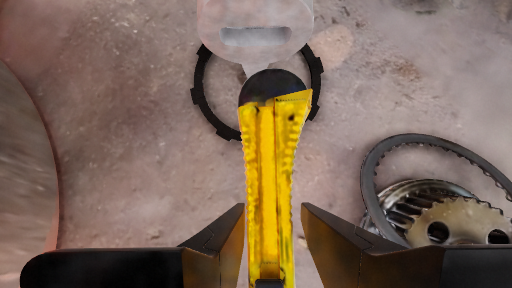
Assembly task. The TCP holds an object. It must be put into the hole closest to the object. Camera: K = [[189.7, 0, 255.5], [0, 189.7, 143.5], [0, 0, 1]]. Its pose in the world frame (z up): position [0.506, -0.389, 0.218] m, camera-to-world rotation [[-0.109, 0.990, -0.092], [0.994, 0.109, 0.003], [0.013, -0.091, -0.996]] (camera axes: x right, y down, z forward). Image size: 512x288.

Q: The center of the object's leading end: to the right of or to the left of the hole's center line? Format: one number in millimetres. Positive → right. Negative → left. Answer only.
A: 10

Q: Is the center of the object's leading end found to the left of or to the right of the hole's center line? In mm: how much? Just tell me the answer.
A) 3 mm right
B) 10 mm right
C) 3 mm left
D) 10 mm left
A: B

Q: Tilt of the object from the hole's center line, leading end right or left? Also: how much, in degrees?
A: 0°

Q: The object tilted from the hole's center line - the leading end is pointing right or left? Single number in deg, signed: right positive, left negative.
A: 0

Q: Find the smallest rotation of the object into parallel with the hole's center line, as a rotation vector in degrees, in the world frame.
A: [0, 4, 1]

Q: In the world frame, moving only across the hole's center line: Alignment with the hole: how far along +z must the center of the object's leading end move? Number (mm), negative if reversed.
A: 1

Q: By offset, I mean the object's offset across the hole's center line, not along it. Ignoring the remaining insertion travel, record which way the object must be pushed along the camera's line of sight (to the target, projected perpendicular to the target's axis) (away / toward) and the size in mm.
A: Toward, 2 mm

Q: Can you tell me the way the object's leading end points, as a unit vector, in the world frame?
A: [-0.99, -0.12, -0.07]

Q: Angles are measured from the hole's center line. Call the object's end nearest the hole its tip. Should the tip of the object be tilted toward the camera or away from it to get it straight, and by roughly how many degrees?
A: Toward the camera, 4°

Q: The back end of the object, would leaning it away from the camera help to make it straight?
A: Yes

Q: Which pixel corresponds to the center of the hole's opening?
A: (255, 37)

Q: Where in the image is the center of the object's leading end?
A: (272, 70)

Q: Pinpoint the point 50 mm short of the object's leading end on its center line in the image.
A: (274, 152)

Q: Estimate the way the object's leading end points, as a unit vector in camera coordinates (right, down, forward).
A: [-0.01, -0.99, 0.16]

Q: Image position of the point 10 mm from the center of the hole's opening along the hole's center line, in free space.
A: (255, 52)

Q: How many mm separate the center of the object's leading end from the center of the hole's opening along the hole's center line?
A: 21 mm

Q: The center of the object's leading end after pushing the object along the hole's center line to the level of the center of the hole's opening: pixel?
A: (271, 38)
